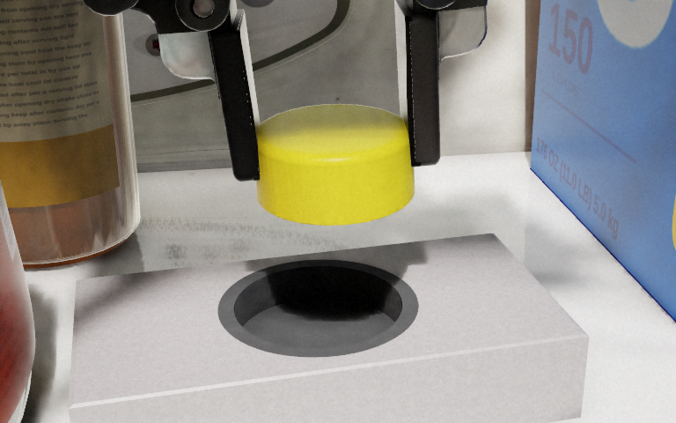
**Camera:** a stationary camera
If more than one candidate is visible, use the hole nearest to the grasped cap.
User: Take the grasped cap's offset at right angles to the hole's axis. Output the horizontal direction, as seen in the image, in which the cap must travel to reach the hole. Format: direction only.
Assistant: left
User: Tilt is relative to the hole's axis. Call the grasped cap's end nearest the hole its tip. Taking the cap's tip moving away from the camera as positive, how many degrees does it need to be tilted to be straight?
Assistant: -2°
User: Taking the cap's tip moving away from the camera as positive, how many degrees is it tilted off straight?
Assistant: 2°
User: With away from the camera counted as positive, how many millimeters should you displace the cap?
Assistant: -4.1 mm
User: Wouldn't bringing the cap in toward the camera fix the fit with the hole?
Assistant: Yes
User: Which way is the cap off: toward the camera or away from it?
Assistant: Away from the camera, 4.1 mm.
